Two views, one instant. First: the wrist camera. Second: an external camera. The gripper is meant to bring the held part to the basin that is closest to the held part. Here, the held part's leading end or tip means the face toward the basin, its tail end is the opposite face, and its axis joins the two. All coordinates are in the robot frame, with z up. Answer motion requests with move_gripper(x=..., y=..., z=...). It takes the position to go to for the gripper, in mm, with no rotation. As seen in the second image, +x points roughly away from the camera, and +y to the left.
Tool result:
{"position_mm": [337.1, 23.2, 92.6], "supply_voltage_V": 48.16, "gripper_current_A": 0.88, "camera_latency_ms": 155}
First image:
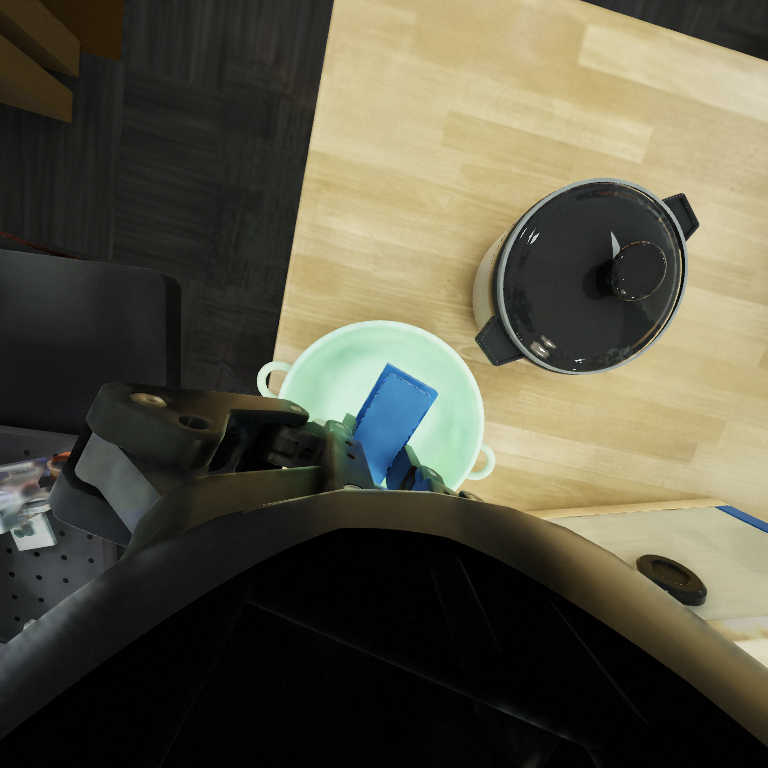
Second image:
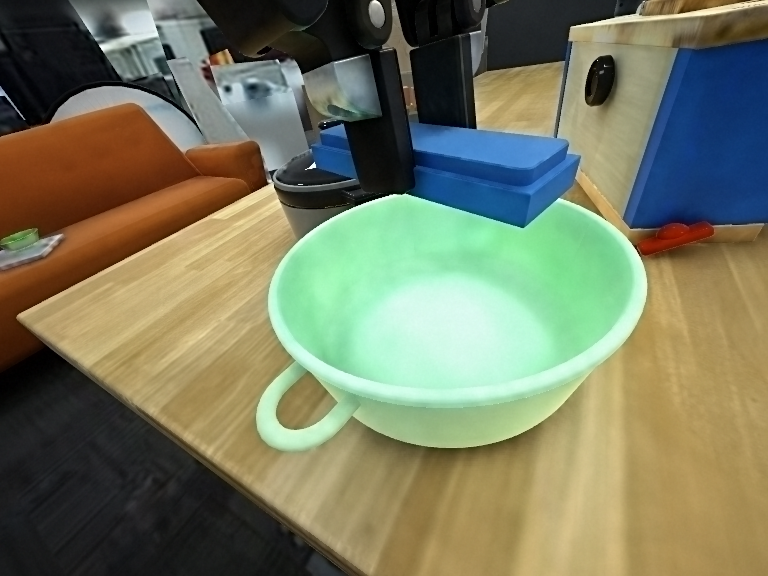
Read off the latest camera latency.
155 ms
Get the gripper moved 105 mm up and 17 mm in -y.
move_gripper(x=337.1, y=6.2, z=197.6)
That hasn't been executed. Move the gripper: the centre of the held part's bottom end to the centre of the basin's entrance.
move_gripper(x=342.0, y=19.6, z=56.7)
